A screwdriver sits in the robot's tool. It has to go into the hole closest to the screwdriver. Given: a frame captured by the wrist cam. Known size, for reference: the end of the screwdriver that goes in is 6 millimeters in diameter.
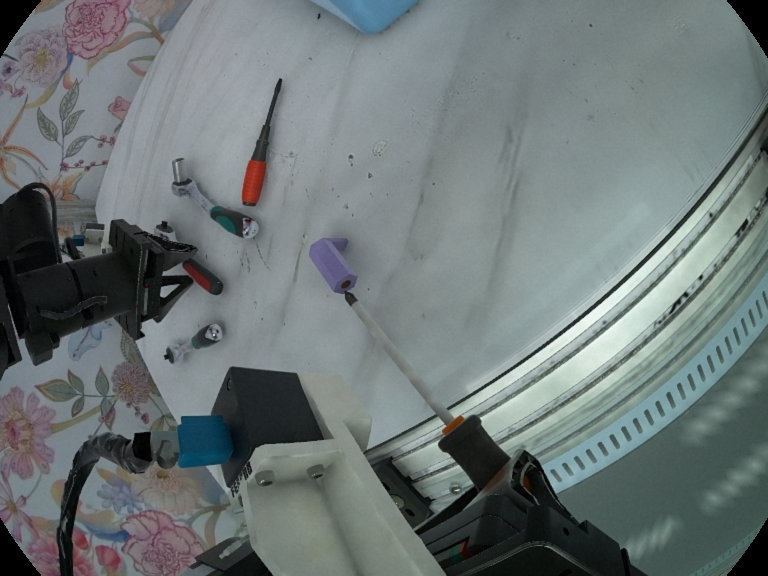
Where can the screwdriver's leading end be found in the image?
(344, 291)
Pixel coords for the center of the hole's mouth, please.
(345, 284)
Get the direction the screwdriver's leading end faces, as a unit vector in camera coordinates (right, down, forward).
[-0.59, -0.67, 0.45]
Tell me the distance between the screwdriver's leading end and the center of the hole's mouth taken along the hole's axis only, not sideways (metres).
0.0016 m
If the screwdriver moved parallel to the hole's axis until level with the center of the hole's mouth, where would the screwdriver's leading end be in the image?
(343, 289)
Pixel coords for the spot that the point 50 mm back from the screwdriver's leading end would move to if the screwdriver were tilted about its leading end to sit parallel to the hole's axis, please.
(390, 353)
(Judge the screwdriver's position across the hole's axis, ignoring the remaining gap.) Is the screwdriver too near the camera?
No
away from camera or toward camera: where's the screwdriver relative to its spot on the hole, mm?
away from camera, 3.3 mm
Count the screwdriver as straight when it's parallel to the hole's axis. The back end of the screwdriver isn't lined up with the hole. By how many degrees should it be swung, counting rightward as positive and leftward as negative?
-2°
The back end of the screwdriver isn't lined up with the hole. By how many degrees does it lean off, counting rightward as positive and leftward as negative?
+2°
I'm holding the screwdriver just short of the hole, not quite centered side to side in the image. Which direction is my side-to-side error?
Leftward.
